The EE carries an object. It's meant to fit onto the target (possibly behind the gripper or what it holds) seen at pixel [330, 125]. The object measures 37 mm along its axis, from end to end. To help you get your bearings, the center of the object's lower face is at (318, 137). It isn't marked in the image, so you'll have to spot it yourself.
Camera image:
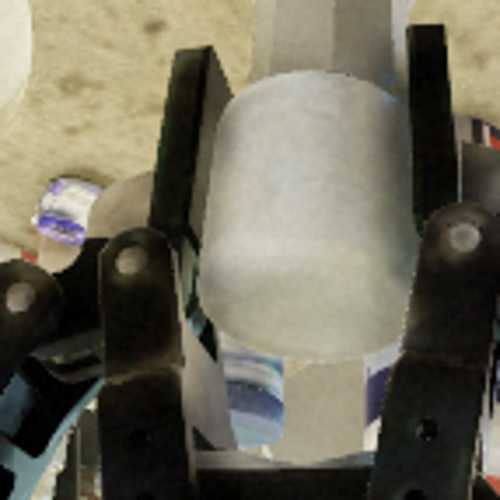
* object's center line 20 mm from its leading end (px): (311, 226)
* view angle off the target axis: 52.5°
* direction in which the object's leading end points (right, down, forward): [0.01, -0.65, 0.76]
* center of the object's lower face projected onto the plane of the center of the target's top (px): (318, 124)
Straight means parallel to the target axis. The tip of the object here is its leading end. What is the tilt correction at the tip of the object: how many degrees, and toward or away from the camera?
6.8° toward the camera
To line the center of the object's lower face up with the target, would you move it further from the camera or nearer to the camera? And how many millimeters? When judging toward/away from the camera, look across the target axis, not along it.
0 mm
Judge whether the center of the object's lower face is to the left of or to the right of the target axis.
left
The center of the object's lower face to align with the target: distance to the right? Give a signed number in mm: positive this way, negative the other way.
2
